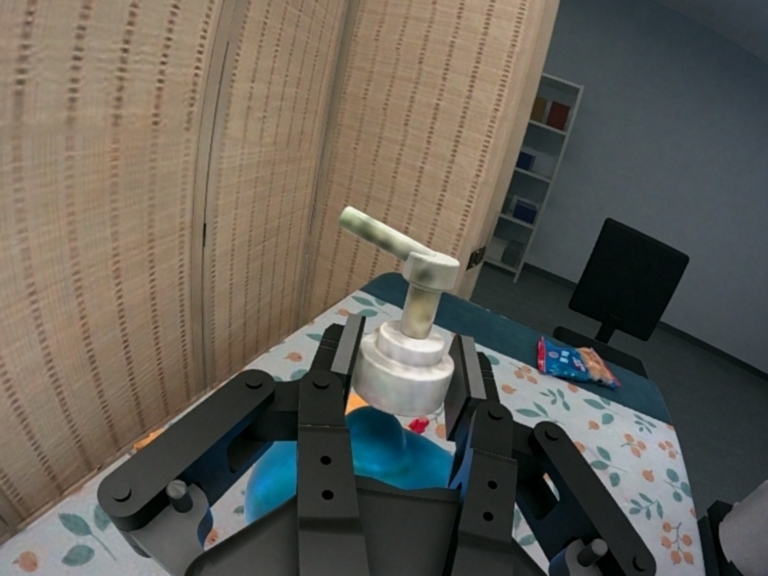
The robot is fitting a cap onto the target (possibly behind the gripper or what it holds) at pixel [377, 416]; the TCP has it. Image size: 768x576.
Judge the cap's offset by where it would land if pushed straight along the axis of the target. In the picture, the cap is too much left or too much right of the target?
Too much right
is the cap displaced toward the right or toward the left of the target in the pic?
toward the right
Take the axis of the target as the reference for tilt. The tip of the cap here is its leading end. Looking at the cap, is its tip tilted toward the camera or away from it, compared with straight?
toward
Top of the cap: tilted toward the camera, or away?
Away
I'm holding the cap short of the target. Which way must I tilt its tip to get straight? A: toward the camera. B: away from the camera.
B
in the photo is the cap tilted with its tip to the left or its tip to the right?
right
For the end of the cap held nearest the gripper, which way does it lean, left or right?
left
